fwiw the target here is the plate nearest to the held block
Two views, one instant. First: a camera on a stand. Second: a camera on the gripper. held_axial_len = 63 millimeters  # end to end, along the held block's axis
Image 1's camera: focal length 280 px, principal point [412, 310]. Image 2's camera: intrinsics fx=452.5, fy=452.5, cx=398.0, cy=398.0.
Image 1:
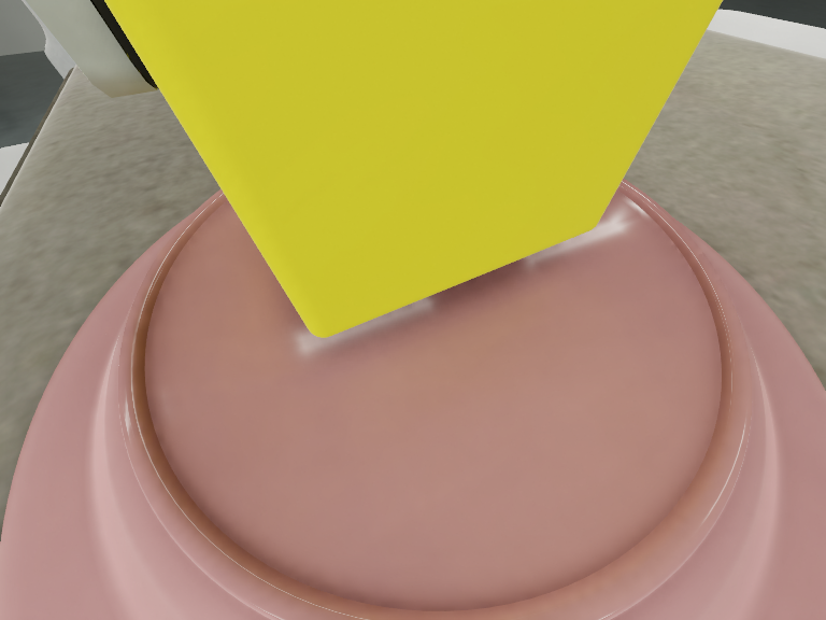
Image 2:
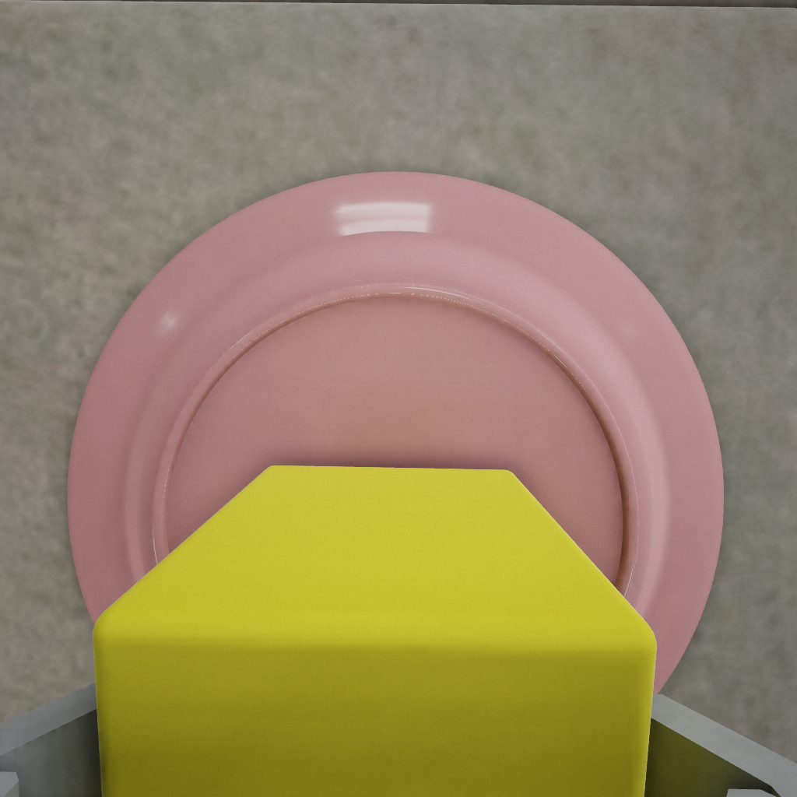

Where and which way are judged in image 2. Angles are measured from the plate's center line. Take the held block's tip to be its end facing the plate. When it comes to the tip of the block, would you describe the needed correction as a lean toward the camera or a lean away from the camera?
Away

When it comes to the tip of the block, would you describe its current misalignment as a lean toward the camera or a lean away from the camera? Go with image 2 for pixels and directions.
Toward

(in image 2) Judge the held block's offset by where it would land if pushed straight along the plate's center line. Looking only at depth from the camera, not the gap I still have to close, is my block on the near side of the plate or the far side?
It's on the far side.

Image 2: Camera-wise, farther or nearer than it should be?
Farther

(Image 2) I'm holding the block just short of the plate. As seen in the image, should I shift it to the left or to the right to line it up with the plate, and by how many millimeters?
To the right, 1.2 mm
